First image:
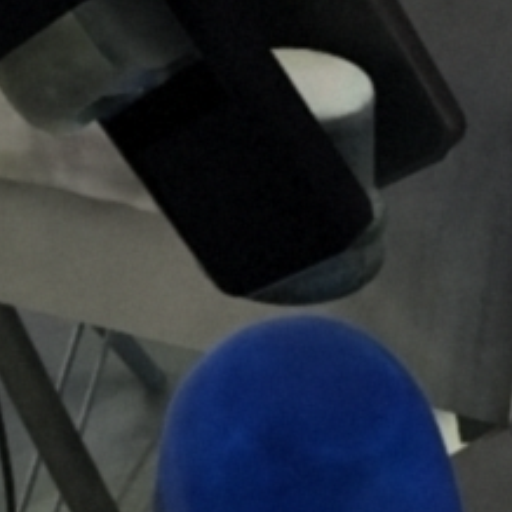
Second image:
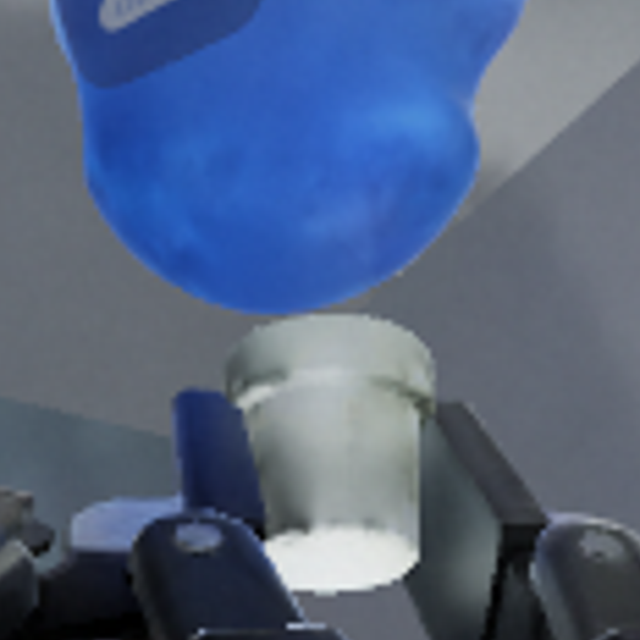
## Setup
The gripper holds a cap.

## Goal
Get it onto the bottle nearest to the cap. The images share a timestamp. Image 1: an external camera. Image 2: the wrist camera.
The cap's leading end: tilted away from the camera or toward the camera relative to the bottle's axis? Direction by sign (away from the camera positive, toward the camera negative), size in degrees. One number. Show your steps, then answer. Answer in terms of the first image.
Leading end at [288, 251]
20 mm back along its center line: [293, 117]
If it were straight, that would be at [292, 115]
The difference has a component of 1.5 px toward the camera
At about 3.73 px/mm, that's 1.5 / 3.73 = 0.4 mm
Its back end leans asin(0.4 / 20) = 1° that way, so its leading end points away from the camera
So: 1

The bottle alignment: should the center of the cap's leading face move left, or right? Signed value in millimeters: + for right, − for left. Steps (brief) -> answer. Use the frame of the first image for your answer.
Leading end at [288, 251], bottle at [310, 352]
Gap along the axis ≈ 14.8 mm
Pushed straight on, it lands at [286, 340]
Its miss has a component of 23.8 px left
Scale that way ≈ 7.26 px/mm
Offset = 23.8 / 7.26 = 3.3 mm
So: 3.3

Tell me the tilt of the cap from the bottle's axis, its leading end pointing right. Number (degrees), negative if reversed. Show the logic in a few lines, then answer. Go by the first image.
Leading end at [288, 251]
20 mm back along its center line: [293, 117]
If it were straight, that would be at [292, 115]
The difference has a component of 1.4 px right
At about 8.15 px/mm, that's 1.4 / 8.15 = 0.2 mm
Its back end leans asin(0.2 / 20) = 1° that way, so its leading end points left
So: -1

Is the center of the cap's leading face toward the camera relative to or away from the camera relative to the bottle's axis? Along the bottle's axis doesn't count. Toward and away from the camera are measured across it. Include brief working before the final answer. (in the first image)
The first image: leading end at [288, 251], bottle at [310, 352]
The second image: leading end at [325, 367], bottle at [306, 282]
Let g be the gap along the axis, d the offset away from the first image's camera, and s the offset to the right in the first image
s ≈ -3.3 mm
In the first image it looks 13.3 mm out along the axis: 0.8 g + 0.6 d + 0.01 s = 13.3
In the second image it looks 1.6 mm across the axis (right is positive): 0.97 d + 0.25 s = 1.6
Solving: g = 14.8 mm, d = 2.5 mm
So: away
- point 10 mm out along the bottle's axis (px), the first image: [312, 292]
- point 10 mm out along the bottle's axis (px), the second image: [310, 350]
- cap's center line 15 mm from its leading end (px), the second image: [330, 482]
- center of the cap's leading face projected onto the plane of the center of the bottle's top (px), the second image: [317, 264]
